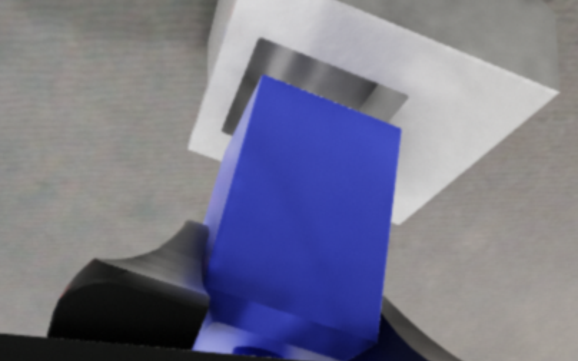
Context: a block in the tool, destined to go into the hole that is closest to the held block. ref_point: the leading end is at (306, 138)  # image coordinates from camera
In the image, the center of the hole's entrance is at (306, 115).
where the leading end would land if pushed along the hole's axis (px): (308, 130)
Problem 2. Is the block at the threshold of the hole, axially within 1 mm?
no
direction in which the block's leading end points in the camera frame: [0.22, -0.86, 0.46]
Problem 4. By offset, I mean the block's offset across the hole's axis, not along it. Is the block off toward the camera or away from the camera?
away from the camera
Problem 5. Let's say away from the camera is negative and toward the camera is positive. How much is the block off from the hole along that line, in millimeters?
-7.1 mm
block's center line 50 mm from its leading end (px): (277, 273)
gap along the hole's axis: 3.5 mm
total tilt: 1°
